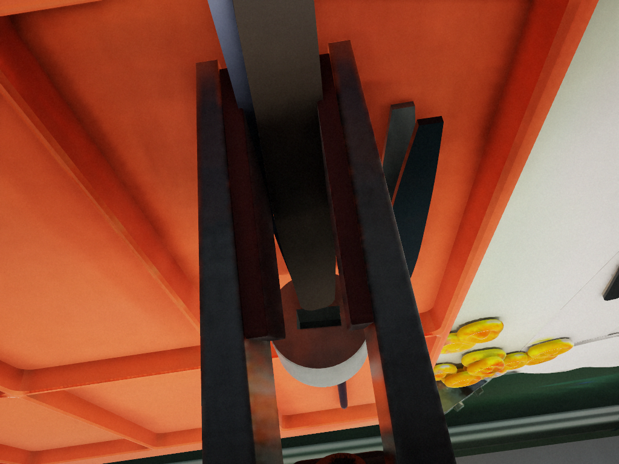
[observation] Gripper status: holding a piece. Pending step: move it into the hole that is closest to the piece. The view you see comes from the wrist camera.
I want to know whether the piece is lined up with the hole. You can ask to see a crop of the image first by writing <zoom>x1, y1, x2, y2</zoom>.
<zoom>290, 230, 400, 340</zoom>
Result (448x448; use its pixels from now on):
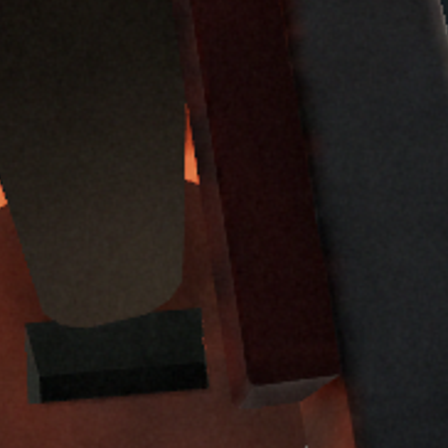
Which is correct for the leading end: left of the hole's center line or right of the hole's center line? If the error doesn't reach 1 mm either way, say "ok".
ok
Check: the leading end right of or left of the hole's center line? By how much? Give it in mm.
0.5 mm right
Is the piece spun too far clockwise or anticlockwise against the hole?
anticlockwise
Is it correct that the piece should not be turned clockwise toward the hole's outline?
No
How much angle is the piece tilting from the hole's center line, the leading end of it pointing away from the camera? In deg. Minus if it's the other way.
0
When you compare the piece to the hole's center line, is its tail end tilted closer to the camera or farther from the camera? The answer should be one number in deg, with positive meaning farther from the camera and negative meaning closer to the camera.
0
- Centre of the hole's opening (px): (115, 355)
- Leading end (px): (111, 300)
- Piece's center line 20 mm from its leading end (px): (85, 162)
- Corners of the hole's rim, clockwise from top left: (24, 322), (200, 306), (209, 388), (28, 404)
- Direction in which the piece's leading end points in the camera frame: [0.09, 0.55, 0.83]
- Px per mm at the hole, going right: 13.5
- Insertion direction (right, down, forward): [0.09, 0.54, 0.84]
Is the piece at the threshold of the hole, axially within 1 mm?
No
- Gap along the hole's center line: 9.8 mm
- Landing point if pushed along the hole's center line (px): (121, 354)
